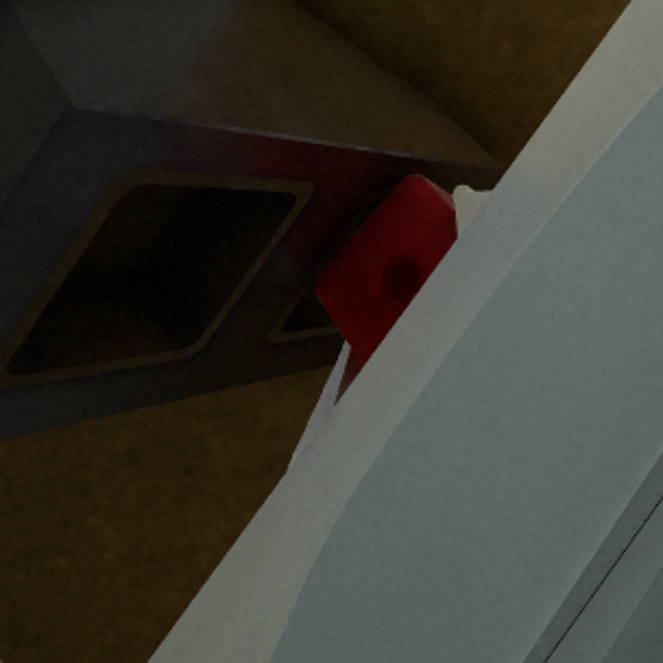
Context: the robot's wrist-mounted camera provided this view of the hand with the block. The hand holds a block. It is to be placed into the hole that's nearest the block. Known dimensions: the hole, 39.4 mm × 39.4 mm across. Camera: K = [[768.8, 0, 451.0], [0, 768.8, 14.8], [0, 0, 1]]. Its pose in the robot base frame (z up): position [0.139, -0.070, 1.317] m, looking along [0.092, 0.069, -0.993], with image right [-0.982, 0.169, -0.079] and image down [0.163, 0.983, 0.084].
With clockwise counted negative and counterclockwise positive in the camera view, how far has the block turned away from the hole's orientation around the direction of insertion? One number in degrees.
-13°
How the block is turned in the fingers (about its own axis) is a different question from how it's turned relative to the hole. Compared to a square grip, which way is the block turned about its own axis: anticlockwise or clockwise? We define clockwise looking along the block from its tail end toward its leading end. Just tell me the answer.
clockwise
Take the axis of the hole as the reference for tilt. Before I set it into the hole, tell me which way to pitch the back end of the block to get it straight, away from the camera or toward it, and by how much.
Away from the camera by 9°
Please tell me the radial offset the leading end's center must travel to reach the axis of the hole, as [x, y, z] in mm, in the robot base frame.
[4.8, 10.6, -6.6]
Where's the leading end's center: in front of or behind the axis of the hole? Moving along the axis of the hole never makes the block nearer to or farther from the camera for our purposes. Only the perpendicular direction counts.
in front
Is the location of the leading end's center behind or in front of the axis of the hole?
in front
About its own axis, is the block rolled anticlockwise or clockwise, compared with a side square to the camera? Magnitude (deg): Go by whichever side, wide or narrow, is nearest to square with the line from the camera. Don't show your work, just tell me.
13° anticlockwise
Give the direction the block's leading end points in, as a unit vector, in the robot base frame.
[0.56, -0.50, -0.66]
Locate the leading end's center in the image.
[396, 244]
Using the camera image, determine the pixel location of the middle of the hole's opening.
[376, 264]
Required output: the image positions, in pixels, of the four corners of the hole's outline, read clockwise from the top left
[375, 198], [463, 203], [377, 318], [275, 334]
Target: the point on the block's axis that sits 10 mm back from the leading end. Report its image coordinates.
[421, 273]
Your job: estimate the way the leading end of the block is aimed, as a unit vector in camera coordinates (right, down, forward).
[-0.59, -0.46, 0.67]
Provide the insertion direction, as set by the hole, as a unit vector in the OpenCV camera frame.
[-0.64, -0.54, 0.54]
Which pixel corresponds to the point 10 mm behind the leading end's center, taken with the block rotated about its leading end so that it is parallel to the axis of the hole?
[423, 275]
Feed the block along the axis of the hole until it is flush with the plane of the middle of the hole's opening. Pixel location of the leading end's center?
[383, 229]
